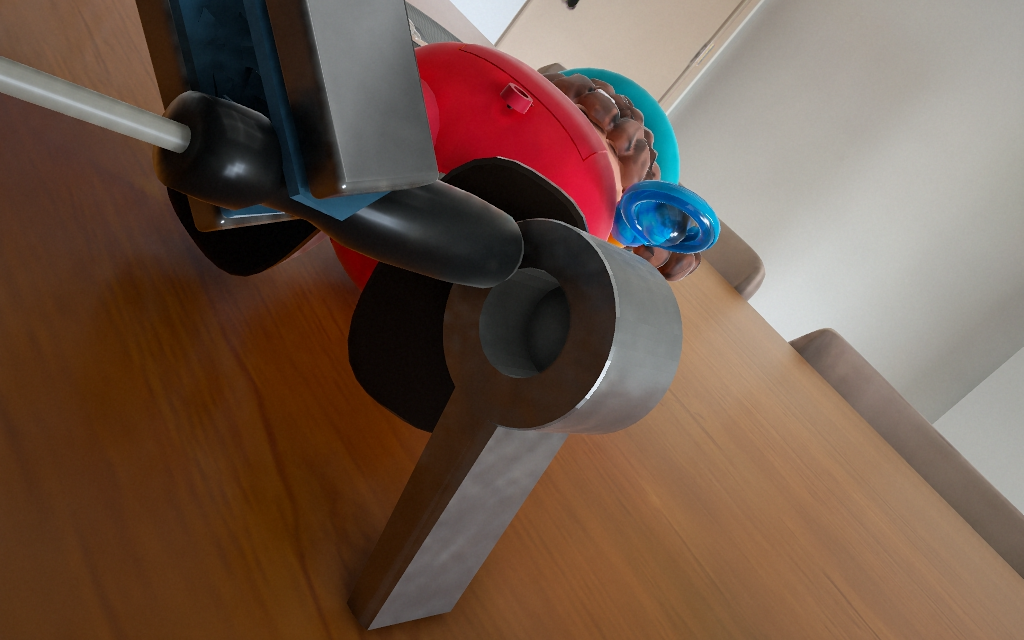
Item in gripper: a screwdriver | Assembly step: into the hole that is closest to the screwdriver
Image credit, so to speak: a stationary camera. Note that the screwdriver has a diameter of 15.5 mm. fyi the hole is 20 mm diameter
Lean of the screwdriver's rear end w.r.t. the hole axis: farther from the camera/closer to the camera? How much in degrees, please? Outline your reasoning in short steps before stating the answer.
If it were straight, the screwdriver would be seen about 39° from end-on
It's seen about 37° from end-on
Its rear end leans 39 - 37 = 2° closer to the camera, so its leading end points farther from the camera
So: Closer, 2 degrees
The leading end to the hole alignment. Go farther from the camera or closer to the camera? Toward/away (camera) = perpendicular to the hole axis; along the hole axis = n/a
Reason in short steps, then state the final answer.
Leading end at [500, 253], hole at [522, 322]
Gap along the axis ≈ 1.5 mm
Pushed straight in, it lands at [505, 255]
Its miss has a component of 35.6 px farther from the camera
Scale that way ≈ 4.32 px/mm
Offset = 35.6 / 4.32 = 8.2 mm
So: Closer
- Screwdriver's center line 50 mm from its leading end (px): [288, 176]
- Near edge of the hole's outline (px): [567, 337]
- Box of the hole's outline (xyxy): [479, 268, 570, 377]
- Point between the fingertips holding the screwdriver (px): [316, 200]
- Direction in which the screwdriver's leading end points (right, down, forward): [0.56, 0.14, 0.82]
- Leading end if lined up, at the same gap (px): [517, 321]
